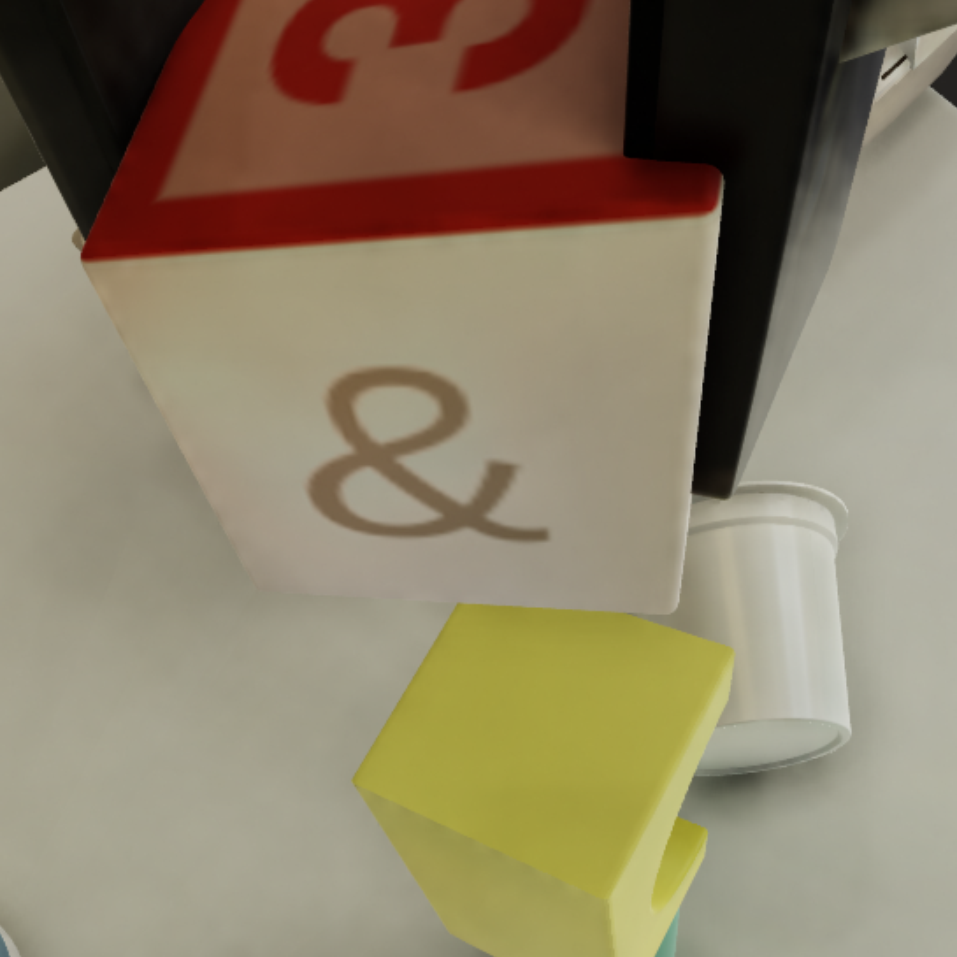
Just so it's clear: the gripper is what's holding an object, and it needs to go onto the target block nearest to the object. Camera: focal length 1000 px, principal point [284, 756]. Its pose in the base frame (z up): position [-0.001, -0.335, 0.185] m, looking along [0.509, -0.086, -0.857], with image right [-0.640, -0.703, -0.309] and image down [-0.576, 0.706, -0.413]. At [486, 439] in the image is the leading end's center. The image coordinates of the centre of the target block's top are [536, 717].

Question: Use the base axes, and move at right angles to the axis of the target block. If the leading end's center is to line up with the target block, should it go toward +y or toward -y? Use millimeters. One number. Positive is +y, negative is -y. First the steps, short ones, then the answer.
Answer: Move to the right ≈ -0.6 mm, along [-0.62, -0.78, 0.00]
Move away from the viewer ≈ -7.2 mm, along [0.78, -0.62, 0.00]
y: -0.6 × -0.78 + -7.2 × -0.62 = 4.9 mm
Answer: 4.9
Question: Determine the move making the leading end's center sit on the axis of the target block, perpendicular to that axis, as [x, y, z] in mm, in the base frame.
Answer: [-5.3, 5.0, 0.0]
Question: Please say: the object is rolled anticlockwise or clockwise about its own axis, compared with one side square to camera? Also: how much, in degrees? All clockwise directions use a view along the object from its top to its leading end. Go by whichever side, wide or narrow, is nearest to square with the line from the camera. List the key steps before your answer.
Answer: Across its leading end, its midline runs from [301, 439] to [699, 439]
Square to the camera, that would run from [296, 481] to [695, 393]
So it's rolled about 16° clockwise
Answer: clockwise, 16 deg
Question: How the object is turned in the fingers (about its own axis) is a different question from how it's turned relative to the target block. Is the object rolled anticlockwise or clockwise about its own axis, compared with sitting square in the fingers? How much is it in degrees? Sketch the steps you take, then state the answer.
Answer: Across its leading end, its midline runs from [301, 439] to [699, 439]
Square in the fingers, that would run from [316, 407] to [688, 478]
So it's rolled about 13° anticlockwise
Answer: anticlockwise, 13 deg
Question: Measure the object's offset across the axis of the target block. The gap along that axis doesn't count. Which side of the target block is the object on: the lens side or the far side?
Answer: the far side
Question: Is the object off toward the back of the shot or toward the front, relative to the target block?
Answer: Toward the back
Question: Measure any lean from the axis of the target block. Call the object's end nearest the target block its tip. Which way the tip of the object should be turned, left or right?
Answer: It should be turned to the right.
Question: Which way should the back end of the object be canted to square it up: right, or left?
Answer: It should be canted left.
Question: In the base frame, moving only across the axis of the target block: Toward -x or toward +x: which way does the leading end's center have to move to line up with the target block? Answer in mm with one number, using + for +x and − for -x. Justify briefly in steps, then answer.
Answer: Move to the right ≈ -0.6 mm, along [-0.62, -0.78, 0.00]
Move away from the viewer ≈ -7.2 mm, along [0.78, -0.62, 0.00]
x: -0.6 × -0.62 + -7.2 × 0.78 = -5.2 mm
Answer: -5.2
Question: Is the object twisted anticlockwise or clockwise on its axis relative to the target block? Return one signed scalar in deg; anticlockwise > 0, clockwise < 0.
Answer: 18
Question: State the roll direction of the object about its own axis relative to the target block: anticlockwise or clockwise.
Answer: anticlockwise
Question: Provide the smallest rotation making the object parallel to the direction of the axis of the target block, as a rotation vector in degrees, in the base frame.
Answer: [-2, 1, 0]
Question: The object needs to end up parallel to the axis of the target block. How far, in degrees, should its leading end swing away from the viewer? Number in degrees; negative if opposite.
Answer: 0
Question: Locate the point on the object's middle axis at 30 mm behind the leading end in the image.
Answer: [423, 24]
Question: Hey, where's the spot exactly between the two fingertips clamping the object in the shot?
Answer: [476, 333]
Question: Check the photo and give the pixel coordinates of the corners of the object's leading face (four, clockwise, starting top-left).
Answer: [343, 303], [718, 284], [676, 620], [254, 595]
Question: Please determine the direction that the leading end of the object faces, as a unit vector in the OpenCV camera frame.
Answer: [0.28, 0.42, 0.86]
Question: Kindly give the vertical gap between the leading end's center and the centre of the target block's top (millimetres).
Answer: 33.0 mm
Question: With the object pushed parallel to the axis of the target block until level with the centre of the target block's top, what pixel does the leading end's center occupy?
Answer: [529, 656]
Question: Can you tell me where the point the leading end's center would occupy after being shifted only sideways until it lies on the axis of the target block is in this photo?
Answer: [493, 515]
